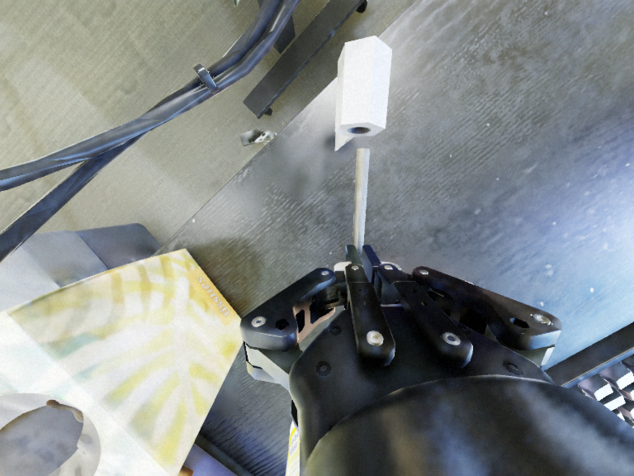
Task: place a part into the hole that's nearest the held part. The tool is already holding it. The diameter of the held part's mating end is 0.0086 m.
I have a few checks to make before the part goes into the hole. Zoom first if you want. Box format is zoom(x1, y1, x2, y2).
zoom(320, 100, 420, 200)
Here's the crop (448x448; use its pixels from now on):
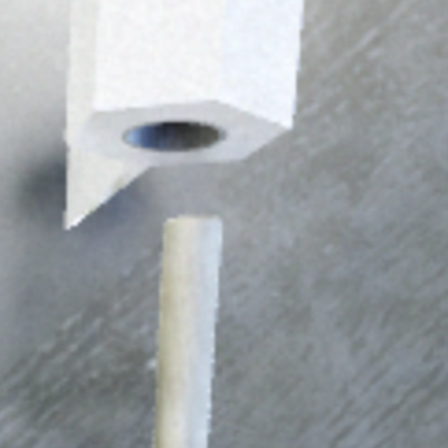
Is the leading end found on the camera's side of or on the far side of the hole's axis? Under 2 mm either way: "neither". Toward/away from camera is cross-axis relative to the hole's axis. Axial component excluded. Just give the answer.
far side
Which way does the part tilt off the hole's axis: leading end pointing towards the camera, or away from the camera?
towards
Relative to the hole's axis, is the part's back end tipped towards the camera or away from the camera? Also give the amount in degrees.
9 degrees away
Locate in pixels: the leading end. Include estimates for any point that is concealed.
(192, 218)
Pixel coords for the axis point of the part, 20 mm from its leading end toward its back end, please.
(185, 355)
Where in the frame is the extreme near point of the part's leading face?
(193, 216)
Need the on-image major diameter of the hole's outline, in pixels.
92
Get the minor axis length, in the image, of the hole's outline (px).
28
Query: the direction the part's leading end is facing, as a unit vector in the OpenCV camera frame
[-0.01, -0.94, -0.35]
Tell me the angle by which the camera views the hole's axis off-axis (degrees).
74
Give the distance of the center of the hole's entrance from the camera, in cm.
15.6 cm
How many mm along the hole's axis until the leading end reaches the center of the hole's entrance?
10.2 mm
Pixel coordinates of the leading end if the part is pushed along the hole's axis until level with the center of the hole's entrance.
(198, 145)
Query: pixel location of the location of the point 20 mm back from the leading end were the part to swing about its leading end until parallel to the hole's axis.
(183, 355)
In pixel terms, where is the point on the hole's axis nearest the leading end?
(168, 211)
